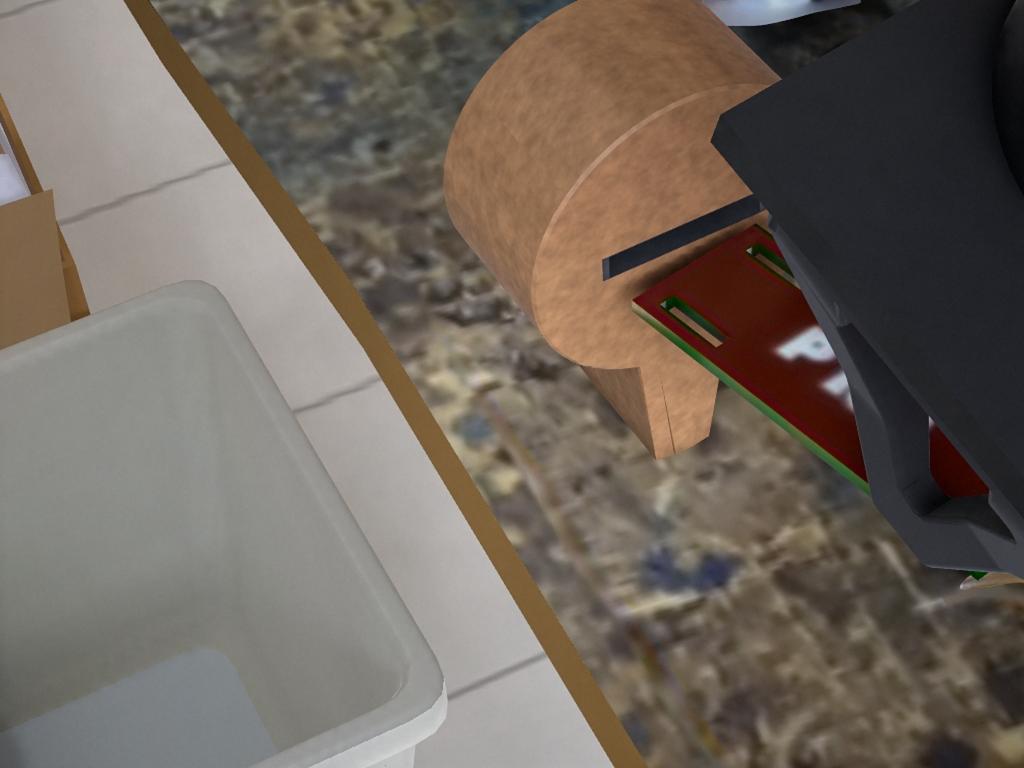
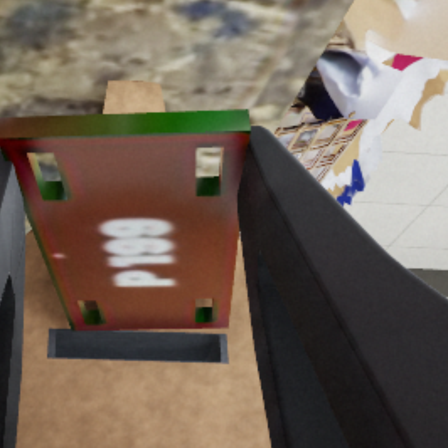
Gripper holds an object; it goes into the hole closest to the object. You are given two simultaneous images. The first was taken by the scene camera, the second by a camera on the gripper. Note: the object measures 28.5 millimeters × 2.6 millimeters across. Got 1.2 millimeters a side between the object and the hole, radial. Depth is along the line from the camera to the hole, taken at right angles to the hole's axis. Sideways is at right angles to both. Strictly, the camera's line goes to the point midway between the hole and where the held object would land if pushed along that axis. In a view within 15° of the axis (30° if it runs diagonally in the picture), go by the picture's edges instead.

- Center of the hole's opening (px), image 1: (685, 234)
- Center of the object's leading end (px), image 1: (694, 266)
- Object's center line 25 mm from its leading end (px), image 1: (794, 340)
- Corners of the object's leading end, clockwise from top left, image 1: (631, 300), (755, 223), (755, 234), (632, 311)
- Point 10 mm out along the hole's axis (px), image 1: (716, 268)
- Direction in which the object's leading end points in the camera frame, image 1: [-0.62, -0.52, 0.59]
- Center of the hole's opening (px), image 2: (138, 345)
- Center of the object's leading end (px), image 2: (149, 322)
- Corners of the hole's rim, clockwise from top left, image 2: (55, 329), (219, 334), (221, 362), (54, 357)
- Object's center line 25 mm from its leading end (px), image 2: (143, 278)
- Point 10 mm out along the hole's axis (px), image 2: (144, 328)
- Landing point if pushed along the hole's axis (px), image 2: (146, 331)
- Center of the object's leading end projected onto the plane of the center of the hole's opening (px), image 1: (678, 248)
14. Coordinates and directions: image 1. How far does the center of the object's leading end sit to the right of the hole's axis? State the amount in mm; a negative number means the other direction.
-2.6
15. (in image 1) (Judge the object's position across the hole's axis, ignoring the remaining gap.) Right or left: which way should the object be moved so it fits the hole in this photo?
right
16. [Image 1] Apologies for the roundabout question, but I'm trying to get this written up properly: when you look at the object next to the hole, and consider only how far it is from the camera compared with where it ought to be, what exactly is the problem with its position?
It's too far from the camera
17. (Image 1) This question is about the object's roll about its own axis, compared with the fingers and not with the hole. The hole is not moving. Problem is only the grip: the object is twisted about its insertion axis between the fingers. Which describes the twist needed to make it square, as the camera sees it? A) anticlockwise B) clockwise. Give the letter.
A
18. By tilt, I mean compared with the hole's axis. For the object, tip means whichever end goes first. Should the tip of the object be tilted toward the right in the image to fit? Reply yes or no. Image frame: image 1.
yes
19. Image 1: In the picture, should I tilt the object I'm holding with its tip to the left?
No
